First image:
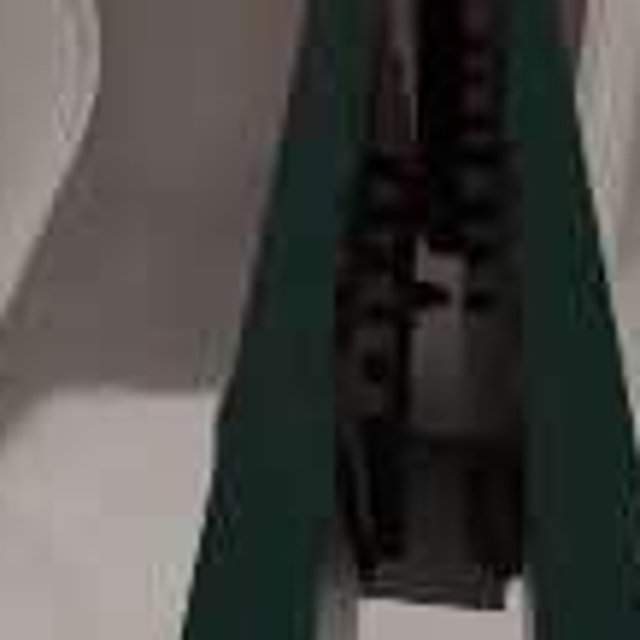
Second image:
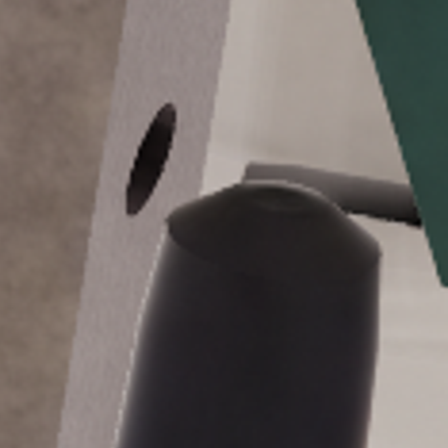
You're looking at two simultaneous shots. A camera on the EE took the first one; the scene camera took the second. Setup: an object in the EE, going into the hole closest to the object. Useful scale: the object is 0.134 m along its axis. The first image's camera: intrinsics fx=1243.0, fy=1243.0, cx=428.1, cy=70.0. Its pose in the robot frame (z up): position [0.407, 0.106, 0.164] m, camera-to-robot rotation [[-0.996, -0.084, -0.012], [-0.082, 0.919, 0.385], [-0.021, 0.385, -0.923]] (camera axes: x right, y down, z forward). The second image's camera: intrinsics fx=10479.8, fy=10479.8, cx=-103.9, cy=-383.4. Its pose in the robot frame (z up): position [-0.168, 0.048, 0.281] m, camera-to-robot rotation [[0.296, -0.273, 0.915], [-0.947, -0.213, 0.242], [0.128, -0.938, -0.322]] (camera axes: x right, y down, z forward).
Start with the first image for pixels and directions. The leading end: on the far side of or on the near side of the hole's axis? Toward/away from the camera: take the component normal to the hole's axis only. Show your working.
The first image: leading end at x=449, y=254, hole at x=404, y=294
The second image: leading end at x=244, y=174, hole at x=150, y=159
Let g be the gap along the axis, d the offset away from the first image's camera, and s the offset to the right in the first image
s ≈ 4.3 mm
In the first image it looks 4.5 mm out along the axis: 0.84 g + 0.54 d - 0.01 s = 4.5
In the second image it looks -0.4 mm across the axis (down is positive): 0.94 d + 0.35 s = -0.4
Solving: g = 6.7 mm, d = -2.0 mm
Final answer: Near side
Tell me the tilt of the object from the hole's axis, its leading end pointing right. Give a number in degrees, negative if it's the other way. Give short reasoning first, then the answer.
Leading end at x=449, y=254
20 mm back along its center line: x=443, y=77
If it were straight, that would be at x=467, y=78
The difference has a component of 24.0 px left
At about 10.2 px/mm, that's 24.0 / 10.2 = 2.4 mm
Its rear end leans asin(2.4 / 20) = 7° that way, so its leading end points right
Final answer: +7
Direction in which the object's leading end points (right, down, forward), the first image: [0.04, 0.92, 0.38]
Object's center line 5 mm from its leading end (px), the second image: x=326, y=190
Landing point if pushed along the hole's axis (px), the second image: x=136, y=148
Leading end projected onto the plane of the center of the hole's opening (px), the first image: x=443, y=309
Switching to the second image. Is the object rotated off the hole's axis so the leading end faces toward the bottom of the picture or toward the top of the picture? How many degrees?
Down, 3°
